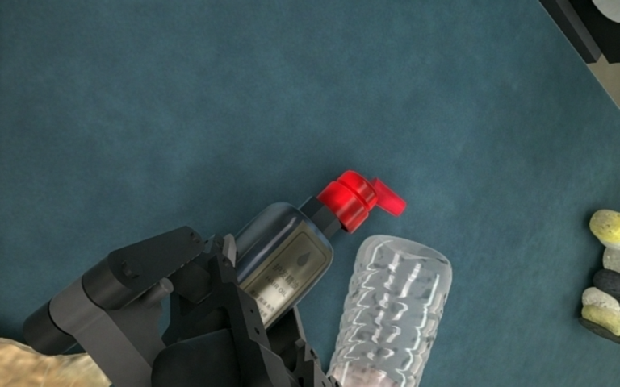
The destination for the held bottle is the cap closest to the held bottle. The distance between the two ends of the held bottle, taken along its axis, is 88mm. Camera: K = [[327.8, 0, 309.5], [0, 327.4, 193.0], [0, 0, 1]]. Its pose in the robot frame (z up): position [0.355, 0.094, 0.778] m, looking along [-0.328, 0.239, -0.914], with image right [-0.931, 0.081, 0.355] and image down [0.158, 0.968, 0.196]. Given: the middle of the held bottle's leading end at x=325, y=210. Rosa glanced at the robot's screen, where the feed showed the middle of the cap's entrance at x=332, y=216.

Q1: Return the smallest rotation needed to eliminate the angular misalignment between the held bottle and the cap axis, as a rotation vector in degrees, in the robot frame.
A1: [-2, 3, 2]

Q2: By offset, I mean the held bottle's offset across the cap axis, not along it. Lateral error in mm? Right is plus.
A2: -5.6 mm
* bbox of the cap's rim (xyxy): [316, 201, 348, 232]
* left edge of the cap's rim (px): x=316, y=201

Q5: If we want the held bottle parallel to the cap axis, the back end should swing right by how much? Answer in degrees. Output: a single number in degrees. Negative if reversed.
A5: 1

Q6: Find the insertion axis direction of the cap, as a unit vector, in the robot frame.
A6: [-0.80, -0.60, -0.02]
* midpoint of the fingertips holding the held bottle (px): x=250, y=284
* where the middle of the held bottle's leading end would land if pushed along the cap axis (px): x=327, y=208

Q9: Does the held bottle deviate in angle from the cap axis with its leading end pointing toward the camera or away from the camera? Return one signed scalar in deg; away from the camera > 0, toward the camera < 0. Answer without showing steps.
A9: 4
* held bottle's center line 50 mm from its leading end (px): x=264, y=273

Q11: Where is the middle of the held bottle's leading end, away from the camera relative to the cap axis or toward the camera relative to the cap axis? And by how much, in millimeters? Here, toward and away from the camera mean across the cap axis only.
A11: Hard to tell from this view: somewhere between 23.0 mm toward and 3.0 mm toward. I'd look again from closer, or from another side.
